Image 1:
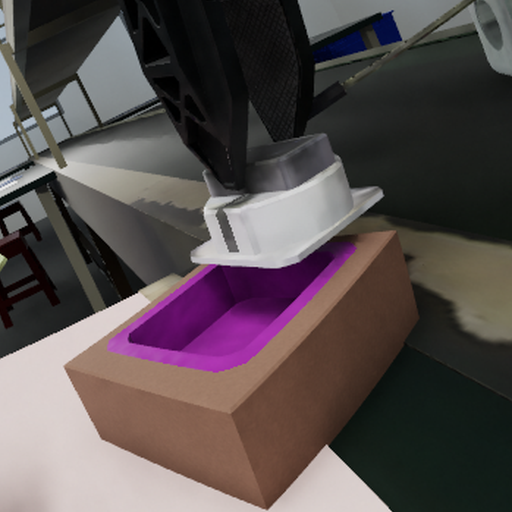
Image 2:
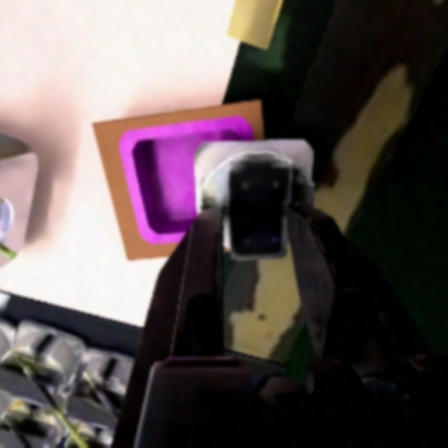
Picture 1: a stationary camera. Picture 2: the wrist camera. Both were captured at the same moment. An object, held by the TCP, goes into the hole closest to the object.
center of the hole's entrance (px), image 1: (230, 298)
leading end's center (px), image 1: (288, 231)
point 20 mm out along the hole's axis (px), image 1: (204, 237)
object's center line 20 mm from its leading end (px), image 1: (268, 171)
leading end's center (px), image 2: (252, 192)
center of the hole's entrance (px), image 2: (192, 185)
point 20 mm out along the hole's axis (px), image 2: (184, 199)
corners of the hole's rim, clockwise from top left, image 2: (128, 141), (240, 126), (252, 225), (150, 235)
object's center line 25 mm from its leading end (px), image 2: (259, 214)
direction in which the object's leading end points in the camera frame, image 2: [-0.01, -0.30, 0.96]
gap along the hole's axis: 6 mm
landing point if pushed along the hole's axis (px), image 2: (251, 188)
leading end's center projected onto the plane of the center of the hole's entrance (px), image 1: (295, 249)
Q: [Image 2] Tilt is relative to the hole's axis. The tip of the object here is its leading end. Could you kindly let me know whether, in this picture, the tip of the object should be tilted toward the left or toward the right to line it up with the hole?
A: The tip should be tilted toward the right.
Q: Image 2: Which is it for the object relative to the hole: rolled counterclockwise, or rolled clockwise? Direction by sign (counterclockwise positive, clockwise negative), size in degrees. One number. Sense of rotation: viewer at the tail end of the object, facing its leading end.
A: -6
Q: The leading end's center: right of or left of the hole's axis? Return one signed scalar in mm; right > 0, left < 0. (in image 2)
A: 28
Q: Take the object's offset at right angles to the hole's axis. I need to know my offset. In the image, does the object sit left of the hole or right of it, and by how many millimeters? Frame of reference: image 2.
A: Right of it, 28 mm
